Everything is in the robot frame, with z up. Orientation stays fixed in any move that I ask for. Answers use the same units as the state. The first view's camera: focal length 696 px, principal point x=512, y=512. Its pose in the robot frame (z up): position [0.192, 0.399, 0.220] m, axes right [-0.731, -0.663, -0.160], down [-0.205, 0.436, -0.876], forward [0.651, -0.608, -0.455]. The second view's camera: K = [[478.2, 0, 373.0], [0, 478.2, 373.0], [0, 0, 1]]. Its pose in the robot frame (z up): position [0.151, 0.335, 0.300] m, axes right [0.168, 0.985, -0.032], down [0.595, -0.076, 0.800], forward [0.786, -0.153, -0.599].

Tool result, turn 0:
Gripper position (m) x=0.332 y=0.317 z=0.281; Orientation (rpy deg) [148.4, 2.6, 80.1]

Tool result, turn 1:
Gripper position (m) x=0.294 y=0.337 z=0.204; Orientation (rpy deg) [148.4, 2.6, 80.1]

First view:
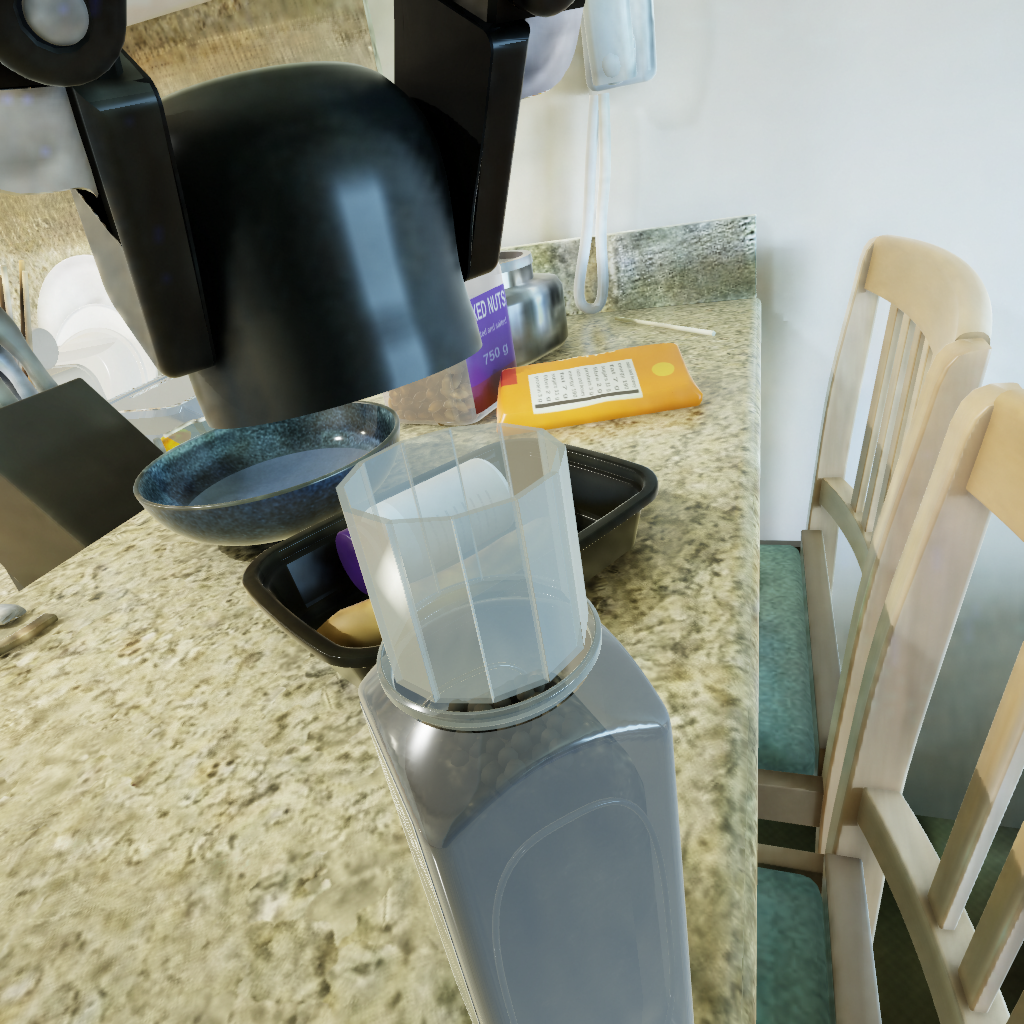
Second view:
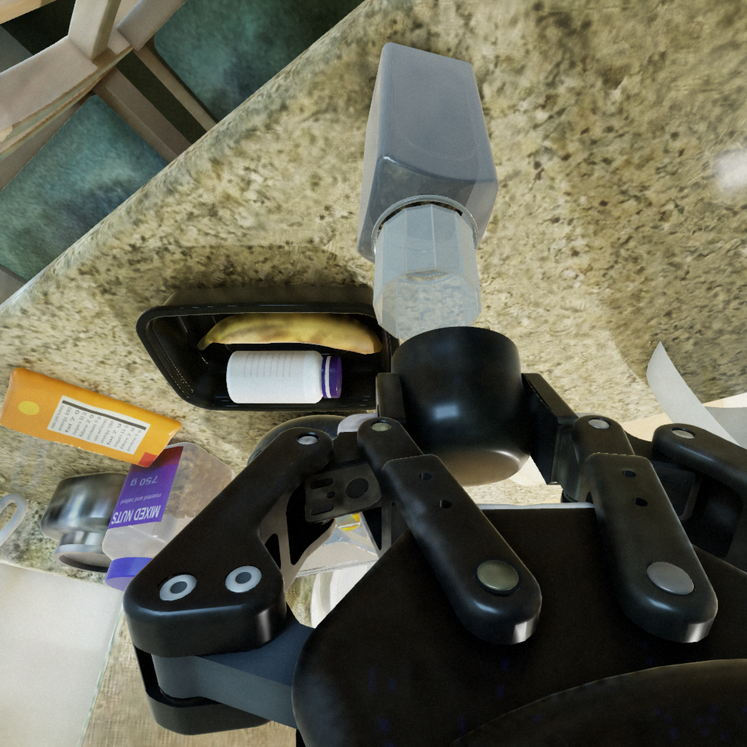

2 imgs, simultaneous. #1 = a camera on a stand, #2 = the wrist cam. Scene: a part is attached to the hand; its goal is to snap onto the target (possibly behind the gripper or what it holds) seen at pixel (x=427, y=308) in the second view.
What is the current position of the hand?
x=0.294 y=0.337 z=0.204
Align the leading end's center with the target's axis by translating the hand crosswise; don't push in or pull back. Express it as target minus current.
x=-0.011 y=-0.008 z=0.000
